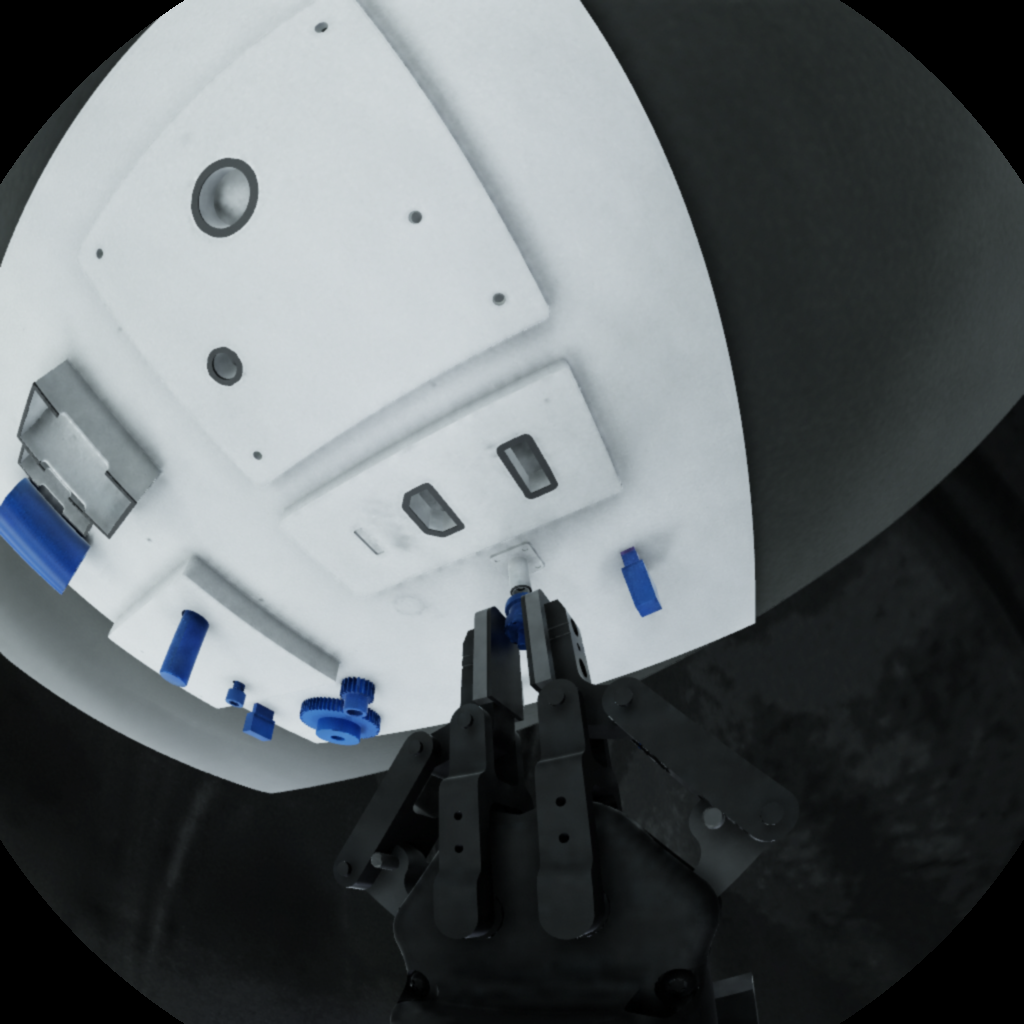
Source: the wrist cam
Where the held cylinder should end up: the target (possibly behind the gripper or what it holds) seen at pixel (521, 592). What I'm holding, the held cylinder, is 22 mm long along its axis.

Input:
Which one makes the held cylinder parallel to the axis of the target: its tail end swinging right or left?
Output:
Right
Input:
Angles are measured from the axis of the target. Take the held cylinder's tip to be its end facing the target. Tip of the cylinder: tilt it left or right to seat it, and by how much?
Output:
Left by 4.9°
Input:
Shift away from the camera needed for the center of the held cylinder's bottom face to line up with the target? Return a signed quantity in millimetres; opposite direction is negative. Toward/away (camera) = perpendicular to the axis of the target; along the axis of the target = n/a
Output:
-3.0
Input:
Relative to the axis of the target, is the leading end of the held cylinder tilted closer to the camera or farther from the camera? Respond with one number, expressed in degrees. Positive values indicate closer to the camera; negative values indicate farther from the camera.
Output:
-13.5
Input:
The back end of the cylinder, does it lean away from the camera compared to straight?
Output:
No
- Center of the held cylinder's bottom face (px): (523, 605)
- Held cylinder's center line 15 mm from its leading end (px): (523, 632)
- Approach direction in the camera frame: [-0.07, -0.65, 0.75]
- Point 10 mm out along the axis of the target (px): (523, 613)
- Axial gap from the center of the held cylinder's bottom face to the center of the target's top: 4.2 mm
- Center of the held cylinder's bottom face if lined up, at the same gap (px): (522, 601)
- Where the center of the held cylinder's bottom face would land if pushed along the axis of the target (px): (522, 597)
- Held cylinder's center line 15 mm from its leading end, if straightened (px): (527, 638)
